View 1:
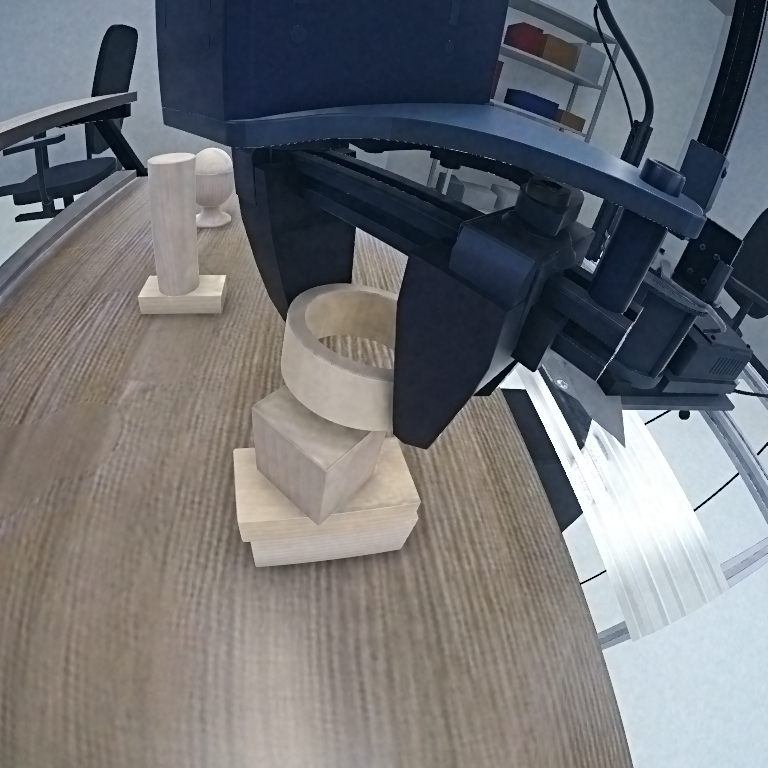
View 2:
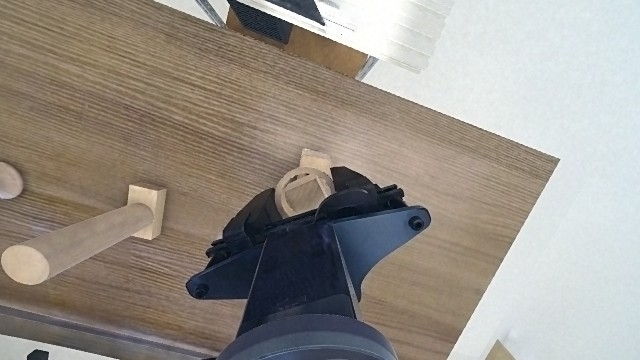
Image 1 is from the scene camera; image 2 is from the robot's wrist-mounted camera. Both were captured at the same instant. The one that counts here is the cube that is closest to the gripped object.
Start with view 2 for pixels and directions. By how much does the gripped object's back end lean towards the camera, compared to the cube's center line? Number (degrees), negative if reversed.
5
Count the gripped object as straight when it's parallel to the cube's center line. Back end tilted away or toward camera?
toward
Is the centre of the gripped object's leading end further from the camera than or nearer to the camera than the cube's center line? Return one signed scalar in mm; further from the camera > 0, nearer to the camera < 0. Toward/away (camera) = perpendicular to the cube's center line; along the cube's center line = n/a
-9
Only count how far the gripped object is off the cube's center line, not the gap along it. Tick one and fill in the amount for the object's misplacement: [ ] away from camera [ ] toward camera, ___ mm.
Toward camera, 9 mm
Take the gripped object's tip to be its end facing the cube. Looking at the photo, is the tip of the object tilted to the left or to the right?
To the right.
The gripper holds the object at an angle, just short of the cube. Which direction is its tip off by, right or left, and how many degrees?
Right, 2 degrees
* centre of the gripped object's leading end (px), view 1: [359, 372]
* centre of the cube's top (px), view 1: [323, 409]
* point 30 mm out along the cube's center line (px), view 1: [334, 319]
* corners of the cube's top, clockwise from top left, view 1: [248, 404], [321, 360], [396, 413], [325, 472]
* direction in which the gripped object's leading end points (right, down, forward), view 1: [-0.26, 0.75, 0.61]
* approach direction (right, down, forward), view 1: [-0.19, 0.72, 0.67]
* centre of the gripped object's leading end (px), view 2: [307, 194]
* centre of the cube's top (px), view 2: [307, 200]
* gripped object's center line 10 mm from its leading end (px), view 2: [306, 196]
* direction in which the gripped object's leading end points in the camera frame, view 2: [-0.01, -0.10, 0.99]
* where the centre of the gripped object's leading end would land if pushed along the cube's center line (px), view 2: [307, 189]
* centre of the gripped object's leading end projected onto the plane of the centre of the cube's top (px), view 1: [352, 403]
